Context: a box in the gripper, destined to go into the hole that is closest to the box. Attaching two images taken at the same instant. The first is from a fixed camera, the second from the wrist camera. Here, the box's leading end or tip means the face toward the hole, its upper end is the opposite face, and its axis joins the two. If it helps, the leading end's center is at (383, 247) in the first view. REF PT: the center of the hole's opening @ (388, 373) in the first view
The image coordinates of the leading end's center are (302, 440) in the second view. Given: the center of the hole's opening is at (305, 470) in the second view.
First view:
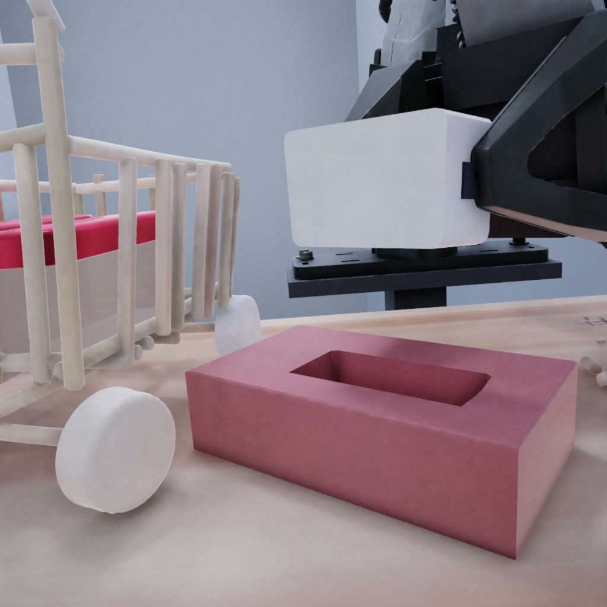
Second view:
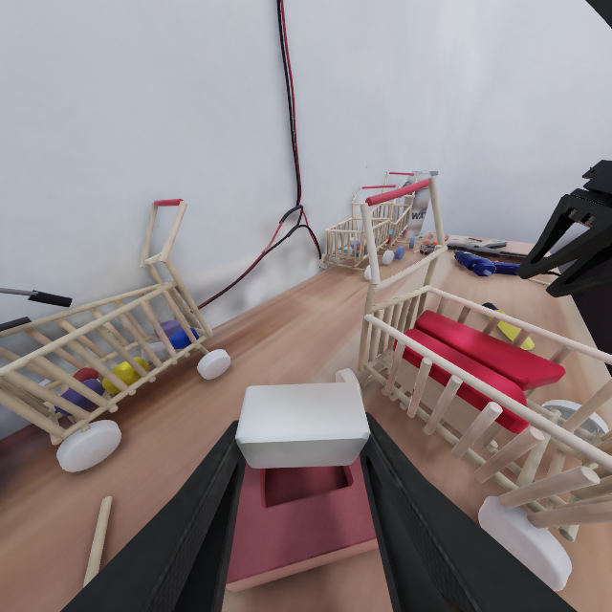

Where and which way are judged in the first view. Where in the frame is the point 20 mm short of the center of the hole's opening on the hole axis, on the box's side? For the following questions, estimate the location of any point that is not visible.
(386, 304)

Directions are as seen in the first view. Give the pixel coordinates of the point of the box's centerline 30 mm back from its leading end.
(385, 130)

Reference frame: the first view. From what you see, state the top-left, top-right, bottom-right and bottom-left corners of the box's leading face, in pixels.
(293, 246), (346, 242), (485, 248), (436, 254)

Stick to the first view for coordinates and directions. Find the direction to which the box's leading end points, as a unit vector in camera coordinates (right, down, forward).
[0.01, 0.99, 0.16]

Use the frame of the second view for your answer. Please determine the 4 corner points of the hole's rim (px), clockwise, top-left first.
(260, 457), (340, 439), (354, 484), (259, 509)

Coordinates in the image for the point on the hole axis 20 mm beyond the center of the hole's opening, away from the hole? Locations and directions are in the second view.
(303, 454)

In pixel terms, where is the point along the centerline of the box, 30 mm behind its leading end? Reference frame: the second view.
(300, 410)

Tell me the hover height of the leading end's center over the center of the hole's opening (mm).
36 mm

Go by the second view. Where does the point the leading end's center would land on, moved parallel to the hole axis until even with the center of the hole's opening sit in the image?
(305, 470)

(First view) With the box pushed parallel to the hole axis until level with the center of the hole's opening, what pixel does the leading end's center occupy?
(387, 373)

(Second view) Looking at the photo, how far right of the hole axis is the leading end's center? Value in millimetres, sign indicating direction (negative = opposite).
0

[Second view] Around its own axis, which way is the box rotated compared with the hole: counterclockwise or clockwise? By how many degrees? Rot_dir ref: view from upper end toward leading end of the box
clockwise, 9°

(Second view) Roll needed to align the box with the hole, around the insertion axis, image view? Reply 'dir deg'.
ccw 9

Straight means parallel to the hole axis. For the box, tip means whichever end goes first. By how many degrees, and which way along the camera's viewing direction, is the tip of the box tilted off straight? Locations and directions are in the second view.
5° away from the camera

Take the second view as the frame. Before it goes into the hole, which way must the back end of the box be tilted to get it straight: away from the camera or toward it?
The back end must be tilted 5° away from the camera.

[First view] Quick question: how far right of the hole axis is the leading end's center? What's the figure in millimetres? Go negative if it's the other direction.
0
